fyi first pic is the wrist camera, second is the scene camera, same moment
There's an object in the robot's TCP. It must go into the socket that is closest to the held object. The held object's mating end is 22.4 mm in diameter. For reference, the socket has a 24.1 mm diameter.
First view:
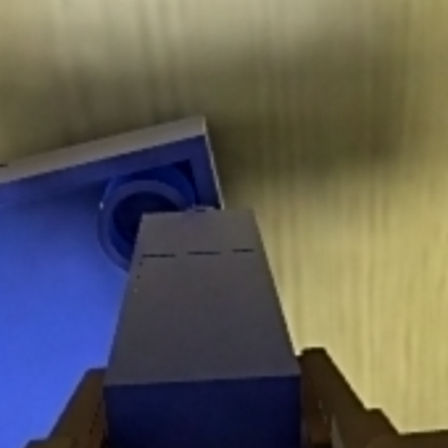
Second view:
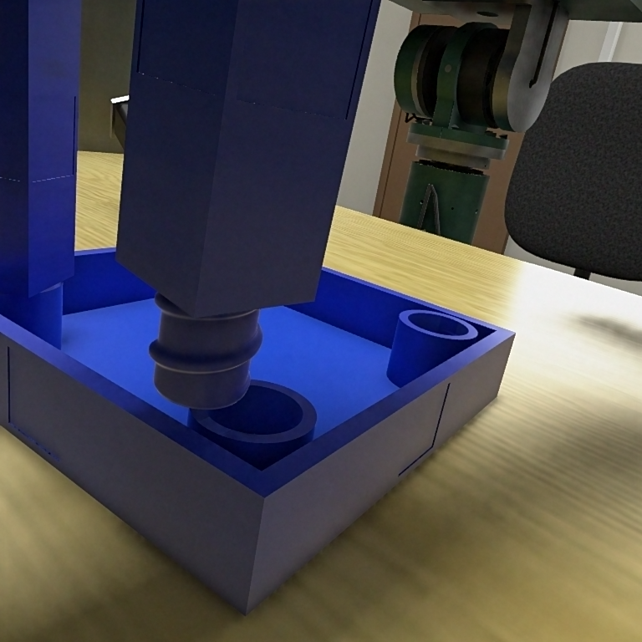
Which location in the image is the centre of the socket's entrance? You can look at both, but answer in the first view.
[146, 229]
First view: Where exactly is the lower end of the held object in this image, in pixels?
[199, 237]
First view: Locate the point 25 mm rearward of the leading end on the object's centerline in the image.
[200, 263]
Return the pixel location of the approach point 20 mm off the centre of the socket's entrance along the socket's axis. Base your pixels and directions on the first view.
[143, 252]
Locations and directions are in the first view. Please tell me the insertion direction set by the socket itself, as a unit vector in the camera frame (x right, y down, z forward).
[-0.03, -0.47, 0.88]
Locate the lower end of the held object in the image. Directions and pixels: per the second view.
[200, 386]
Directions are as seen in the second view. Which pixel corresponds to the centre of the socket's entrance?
[254, 407]
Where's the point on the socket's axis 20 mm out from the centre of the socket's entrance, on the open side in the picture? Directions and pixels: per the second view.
[265, 333]
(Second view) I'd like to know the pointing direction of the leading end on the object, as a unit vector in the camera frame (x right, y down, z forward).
[-0.21, 0.91, 0.37]
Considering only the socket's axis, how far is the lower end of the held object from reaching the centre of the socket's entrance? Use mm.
9.7 mm
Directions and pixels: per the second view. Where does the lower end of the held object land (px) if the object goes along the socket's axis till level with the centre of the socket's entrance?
[196, 424]
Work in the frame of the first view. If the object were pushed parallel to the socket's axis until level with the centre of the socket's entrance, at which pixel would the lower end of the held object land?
[199, 226]
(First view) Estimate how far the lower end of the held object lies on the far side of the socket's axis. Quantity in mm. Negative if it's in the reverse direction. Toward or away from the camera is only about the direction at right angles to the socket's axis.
-1.9
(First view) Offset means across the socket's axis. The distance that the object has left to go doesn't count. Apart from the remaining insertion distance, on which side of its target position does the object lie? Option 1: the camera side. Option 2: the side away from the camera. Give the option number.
1
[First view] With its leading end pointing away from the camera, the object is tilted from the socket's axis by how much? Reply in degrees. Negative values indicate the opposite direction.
3
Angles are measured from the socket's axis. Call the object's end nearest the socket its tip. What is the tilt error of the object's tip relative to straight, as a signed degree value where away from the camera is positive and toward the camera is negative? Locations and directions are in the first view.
+3°
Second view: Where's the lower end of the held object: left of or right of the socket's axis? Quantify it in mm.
12.9 mm left
